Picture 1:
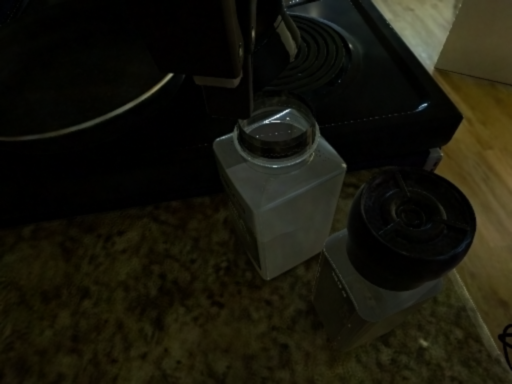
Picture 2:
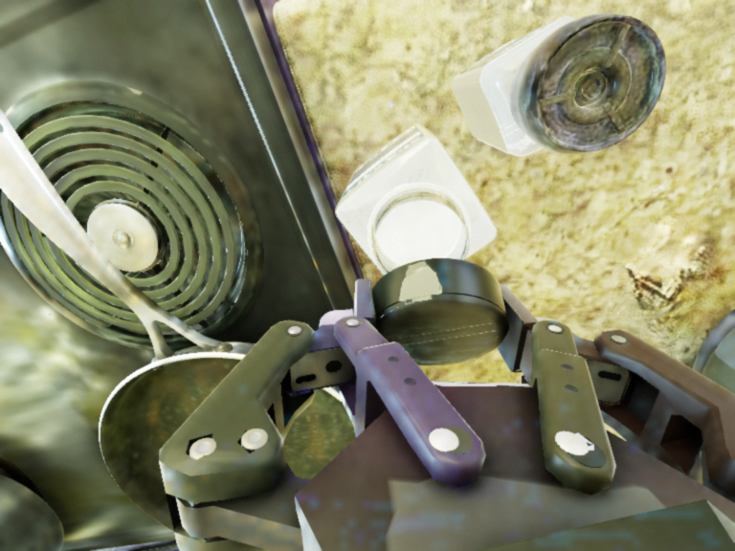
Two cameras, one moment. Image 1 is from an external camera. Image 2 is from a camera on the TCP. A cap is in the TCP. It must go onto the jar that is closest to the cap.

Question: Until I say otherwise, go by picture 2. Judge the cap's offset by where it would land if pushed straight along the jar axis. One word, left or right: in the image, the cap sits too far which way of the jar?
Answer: right

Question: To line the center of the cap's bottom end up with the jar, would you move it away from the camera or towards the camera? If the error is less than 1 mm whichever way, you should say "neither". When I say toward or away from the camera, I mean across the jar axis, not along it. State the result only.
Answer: towards

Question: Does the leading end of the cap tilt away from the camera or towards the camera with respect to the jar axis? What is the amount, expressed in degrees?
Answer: 27 deg towards

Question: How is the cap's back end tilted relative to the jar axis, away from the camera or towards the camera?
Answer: away
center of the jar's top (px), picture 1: [275, 113]
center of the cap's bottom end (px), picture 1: [252, 64]
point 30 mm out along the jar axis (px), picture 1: [274, 70]
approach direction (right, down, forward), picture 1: [0.07, 0.57, 0.82]
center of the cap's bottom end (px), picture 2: [433, 298]
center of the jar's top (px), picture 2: [420, 245]
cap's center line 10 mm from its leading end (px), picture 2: [435, 318]
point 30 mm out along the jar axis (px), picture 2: [425, 269]
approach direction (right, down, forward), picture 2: [0.06, -0.43, 0.90]
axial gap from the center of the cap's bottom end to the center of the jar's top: 35 mm
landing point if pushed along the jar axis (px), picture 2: [426, 265]
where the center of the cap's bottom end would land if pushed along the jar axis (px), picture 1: [257, 117]

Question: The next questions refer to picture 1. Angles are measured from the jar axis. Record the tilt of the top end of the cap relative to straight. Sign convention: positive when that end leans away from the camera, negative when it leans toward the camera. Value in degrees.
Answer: 3°

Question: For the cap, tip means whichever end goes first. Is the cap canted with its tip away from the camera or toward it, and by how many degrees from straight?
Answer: Tip toward the camera, 3°
